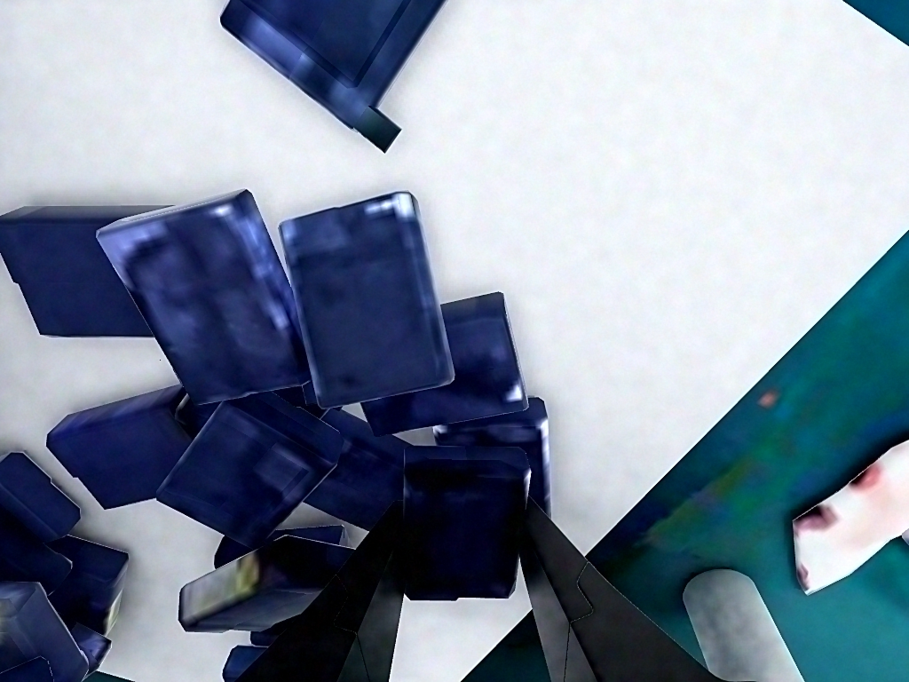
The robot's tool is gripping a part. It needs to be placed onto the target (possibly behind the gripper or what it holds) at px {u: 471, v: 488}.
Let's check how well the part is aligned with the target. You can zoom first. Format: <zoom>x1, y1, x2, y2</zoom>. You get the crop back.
<zoom>360, 360, 580, 580</zoom>
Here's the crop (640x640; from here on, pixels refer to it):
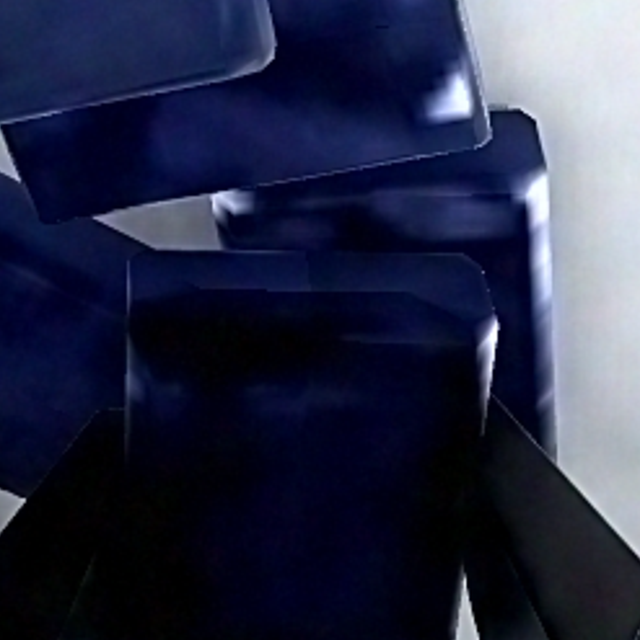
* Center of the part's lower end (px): (289, 431)
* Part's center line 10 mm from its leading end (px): (295, 504)
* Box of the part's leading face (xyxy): [124, 241, 473, 598]
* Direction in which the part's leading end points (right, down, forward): [-0.05, -0.41, 0.91]
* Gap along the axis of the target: 6.3 mm
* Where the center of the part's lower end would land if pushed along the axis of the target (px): (291, 385)
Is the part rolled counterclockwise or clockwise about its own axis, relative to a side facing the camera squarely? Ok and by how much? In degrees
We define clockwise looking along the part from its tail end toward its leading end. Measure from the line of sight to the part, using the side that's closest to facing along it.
Clockwise, 7°
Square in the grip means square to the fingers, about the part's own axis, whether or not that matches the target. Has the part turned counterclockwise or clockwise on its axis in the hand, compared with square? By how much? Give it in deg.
Clockwise, 6°
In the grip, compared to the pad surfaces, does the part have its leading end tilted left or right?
Left
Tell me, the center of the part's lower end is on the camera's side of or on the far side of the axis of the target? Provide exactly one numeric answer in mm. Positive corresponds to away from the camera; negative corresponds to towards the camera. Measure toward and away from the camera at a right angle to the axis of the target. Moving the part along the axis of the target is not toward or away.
1.9
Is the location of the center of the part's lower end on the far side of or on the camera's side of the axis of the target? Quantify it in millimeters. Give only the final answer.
Far side, 1.9 mm
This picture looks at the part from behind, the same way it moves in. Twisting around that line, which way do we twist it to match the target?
Counterclockwise.
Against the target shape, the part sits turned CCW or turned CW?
CW
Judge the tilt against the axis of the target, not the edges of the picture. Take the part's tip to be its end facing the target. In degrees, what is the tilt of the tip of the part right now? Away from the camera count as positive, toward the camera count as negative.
+5°
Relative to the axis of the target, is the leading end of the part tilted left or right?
Left
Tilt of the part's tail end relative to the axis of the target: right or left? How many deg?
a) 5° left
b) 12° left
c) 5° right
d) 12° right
c
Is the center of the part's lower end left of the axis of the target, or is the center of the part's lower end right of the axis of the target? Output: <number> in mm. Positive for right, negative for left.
-3.3
